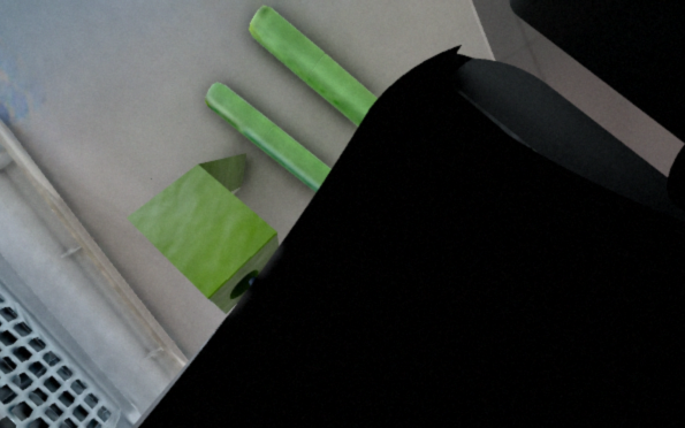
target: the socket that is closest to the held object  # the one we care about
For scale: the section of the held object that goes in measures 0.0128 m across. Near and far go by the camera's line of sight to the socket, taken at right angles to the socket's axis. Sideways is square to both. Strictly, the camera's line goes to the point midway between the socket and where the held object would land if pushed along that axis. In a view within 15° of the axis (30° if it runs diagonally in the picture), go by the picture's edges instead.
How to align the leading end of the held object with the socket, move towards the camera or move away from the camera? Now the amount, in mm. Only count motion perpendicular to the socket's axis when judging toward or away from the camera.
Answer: 7.6 mm away

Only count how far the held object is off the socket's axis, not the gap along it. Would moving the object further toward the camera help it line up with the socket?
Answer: No

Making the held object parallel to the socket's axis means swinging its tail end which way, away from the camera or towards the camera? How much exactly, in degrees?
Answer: 0.2° towards

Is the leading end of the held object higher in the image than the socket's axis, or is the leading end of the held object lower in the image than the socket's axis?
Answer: higher

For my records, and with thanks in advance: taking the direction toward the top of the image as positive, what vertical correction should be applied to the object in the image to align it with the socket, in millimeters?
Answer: -3.2 mm
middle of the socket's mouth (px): [244, 284]
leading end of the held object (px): [251, 279]
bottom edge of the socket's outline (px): [230, 299]
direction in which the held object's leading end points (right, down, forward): [-0.76, -0.61, 0.23]
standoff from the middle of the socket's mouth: 3.0 mm
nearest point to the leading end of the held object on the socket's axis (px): [249, 289]
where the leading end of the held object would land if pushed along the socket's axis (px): [246, 274]
